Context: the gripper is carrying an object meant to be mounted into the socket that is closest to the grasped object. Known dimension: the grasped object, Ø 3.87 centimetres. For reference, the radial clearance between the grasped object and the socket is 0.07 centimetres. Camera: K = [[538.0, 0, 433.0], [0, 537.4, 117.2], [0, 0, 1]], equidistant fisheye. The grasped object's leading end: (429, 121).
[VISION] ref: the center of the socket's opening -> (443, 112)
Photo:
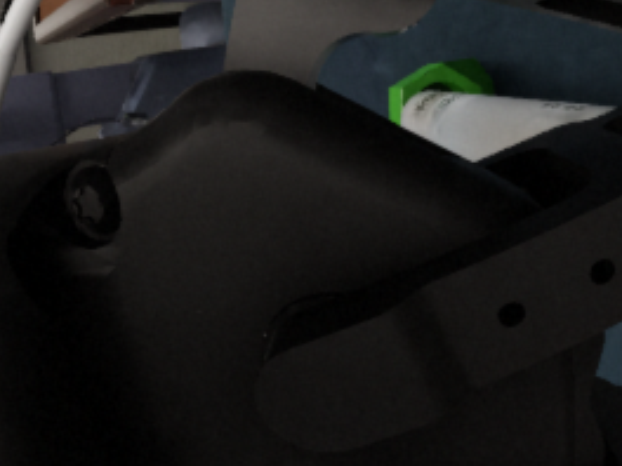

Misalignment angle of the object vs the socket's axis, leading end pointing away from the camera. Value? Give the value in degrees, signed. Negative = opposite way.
+1
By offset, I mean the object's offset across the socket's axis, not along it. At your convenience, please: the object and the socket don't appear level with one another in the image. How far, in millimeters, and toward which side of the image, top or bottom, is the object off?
Toward the bottom, 7 mm
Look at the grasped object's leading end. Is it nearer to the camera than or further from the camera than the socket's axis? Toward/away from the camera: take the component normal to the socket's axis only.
Nearer
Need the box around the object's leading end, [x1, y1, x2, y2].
[400, 90, 458, 151]
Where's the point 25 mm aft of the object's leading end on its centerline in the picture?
(441, 124)
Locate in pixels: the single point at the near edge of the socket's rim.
(413, 106)
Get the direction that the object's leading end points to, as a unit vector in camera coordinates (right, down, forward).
[-0.28, -0.07, 0.96]
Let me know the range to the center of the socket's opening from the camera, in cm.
34.6 cm
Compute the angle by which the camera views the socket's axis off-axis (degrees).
19
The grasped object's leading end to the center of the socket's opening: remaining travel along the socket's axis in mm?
Can't tell exactly from this far: roughly 0 to 17 mm. A closer look would help.
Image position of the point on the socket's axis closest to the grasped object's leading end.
(443, 112)
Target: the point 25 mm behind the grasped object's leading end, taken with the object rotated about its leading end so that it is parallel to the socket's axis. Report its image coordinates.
(441, 123)
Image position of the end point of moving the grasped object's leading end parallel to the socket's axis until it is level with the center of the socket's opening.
(429, 120)
